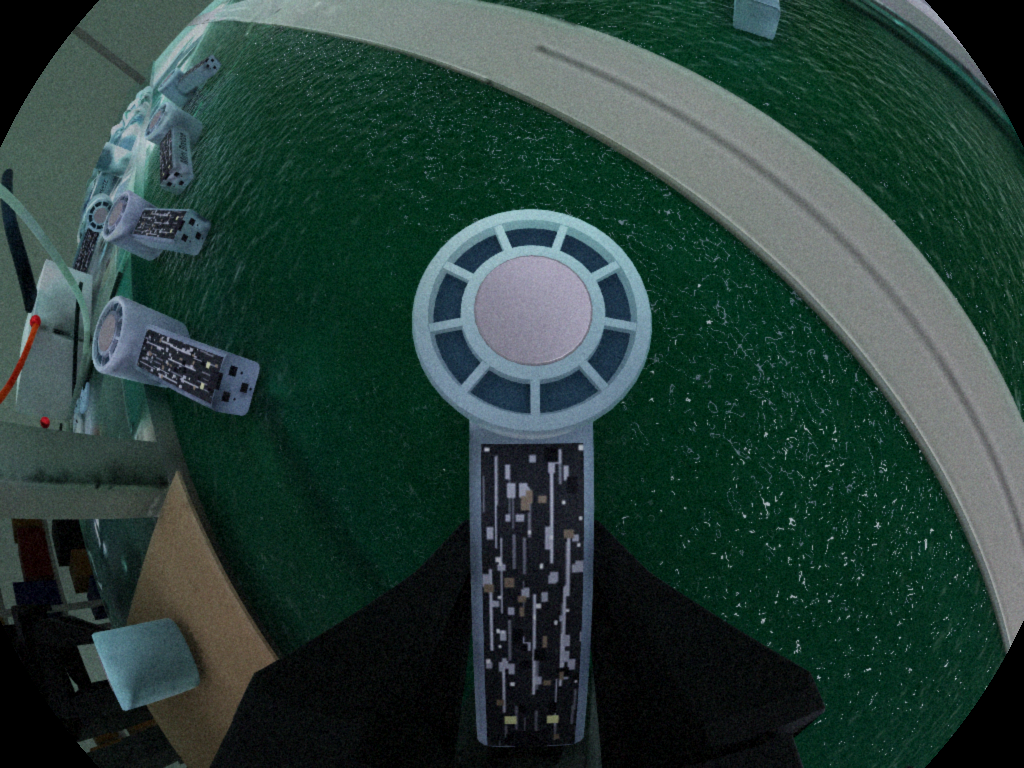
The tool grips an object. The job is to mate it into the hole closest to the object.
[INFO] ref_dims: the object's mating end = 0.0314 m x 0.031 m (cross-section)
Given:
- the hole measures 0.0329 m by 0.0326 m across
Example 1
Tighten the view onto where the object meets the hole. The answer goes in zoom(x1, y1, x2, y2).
zoom(320, 268, 820, 768)
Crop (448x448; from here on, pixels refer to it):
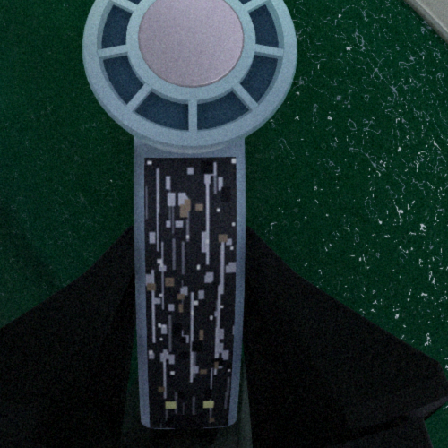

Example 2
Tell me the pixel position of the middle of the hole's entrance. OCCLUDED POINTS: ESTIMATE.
(173, 422)

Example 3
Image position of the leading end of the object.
(187, 403)

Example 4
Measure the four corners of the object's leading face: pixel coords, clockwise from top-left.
(146, 380), (226, 379), (238, 427), (139, 429)

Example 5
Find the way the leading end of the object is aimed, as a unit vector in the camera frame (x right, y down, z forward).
[0.01, 0.98, -0.18]

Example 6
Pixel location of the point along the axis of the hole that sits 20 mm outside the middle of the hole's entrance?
(160, 381)

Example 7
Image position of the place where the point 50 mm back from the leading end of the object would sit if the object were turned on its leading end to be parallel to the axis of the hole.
(154, 283)

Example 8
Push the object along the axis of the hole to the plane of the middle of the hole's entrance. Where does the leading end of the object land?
(191, 416)

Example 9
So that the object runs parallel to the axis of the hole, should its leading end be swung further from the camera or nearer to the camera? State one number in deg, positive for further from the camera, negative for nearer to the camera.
-4

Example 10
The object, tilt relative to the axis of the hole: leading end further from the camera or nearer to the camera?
Further

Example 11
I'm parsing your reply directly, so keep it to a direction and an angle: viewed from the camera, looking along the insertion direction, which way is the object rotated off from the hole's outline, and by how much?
counterclockwise 11°

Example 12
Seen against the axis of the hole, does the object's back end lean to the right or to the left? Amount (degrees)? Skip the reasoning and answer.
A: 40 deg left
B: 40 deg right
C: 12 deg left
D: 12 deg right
D

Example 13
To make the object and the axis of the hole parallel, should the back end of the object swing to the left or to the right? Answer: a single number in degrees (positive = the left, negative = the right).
12
